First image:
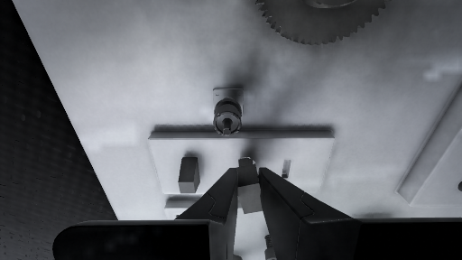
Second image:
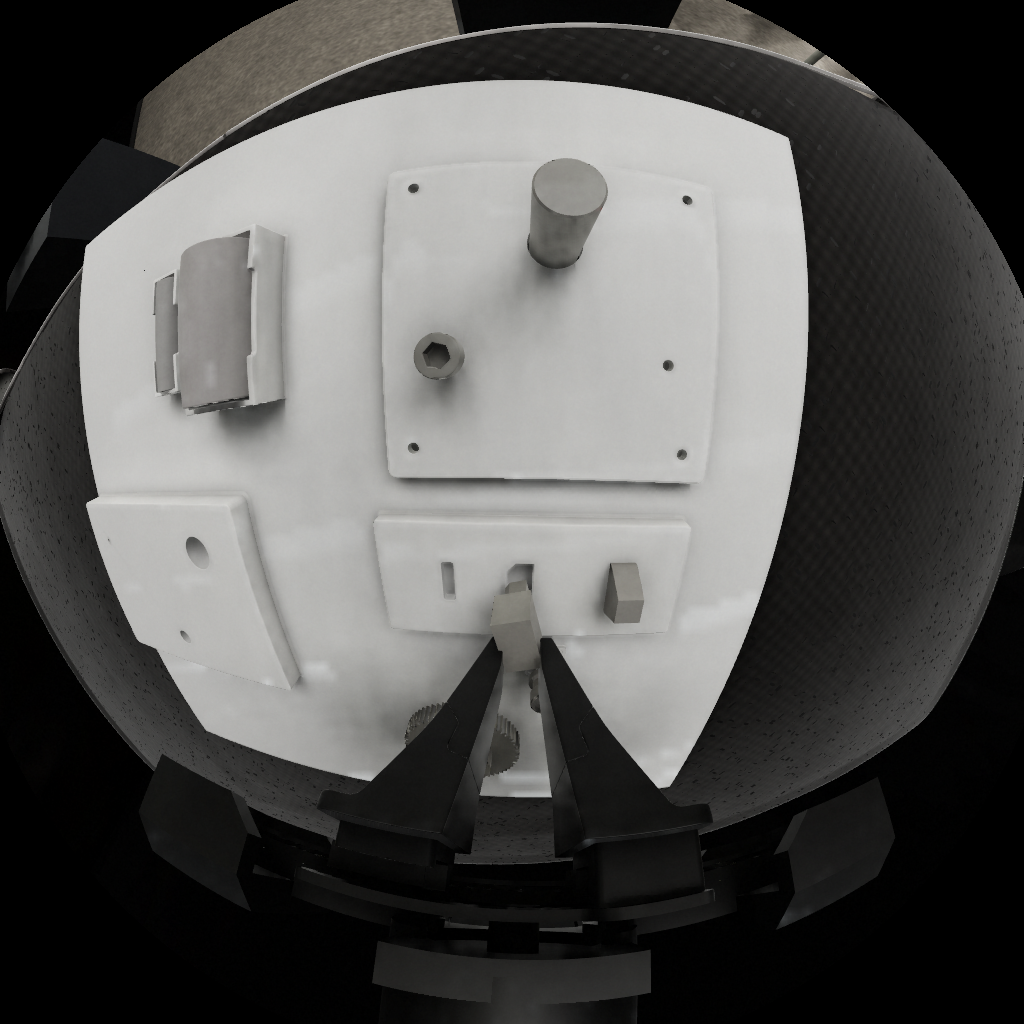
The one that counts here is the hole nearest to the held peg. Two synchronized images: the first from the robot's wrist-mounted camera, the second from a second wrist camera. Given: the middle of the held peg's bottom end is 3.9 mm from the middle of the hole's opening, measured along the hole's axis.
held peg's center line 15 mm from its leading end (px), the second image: (518,626)
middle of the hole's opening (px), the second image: (519,586)
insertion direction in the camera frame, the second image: [0.03, -0.36, 0.93]
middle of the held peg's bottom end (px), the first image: (247,168)
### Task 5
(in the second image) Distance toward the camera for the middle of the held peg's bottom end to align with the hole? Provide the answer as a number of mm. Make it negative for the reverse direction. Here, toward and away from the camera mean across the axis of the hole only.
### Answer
+3.7
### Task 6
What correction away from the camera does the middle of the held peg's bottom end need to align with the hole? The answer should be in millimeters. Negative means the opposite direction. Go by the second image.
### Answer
-3.7
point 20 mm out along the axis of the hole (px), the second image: (518,618)
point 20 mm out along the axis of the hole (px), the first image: (249,191)
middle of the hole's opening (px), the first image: (247,168)
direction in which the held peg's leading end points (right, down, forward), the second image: [0.05, -0.39, 0.92]
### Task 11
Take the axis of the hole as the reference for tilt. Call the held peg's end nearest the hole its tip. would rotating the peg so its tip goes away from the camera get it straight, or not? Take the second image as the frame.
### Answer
yes
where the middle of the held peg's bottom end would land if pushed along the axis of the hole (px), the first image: (246,164)
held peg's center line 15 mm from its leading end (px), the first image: (249,184)
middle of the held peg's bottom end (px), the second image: (520,600)
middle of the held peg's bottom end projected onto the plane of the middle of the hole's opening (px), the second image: (520,594)
